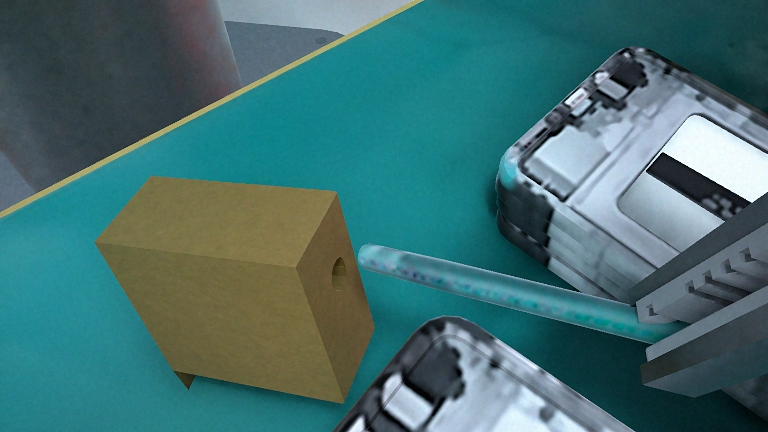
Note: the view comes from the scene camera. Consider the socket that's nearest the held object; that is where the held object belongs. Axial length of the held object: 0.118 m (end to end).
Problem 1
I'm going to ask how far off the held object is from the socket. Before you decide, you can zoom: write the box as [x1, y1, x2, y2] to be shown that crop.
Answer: [200, 80, 490, 370]
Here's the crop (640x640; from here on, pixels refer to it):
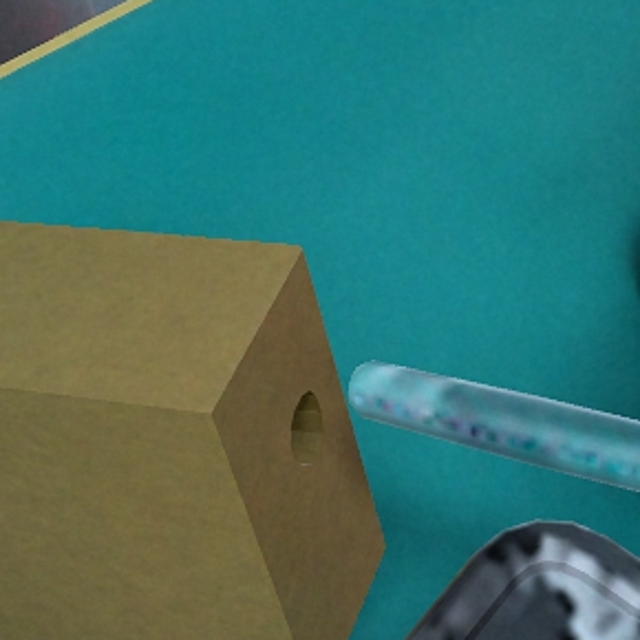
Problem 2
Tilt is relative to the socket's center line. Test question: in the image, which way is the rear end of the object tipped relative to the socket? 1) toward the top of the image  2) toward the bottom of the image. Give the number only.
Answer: 2
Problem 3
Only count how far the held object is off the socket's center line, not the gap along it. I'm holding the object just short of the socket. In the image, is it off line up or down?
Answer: up
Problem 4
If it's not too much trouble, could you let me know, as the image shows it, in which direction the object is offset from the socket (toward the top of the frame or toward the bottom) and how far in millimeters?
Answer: Toward the top of the frame, 4.8 mm
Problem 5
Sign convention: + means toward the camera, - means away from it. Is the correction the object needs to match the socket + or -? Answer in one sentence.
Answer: The correction is -.
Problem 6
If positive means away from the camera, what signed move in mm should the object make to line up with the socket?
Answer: +8.4 mm
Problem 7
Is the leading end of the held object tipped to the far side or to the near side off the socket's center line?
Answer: Near side
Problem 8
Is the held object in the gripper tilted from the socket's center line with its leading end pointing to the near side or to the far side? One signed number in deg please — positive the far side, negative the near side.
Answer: -3
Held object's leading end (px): (357, 387)
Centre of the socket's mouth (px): (308, 429)
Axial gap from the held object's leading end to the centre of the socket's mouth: 8.3 mm
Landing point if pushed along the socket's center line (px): (280, 378)
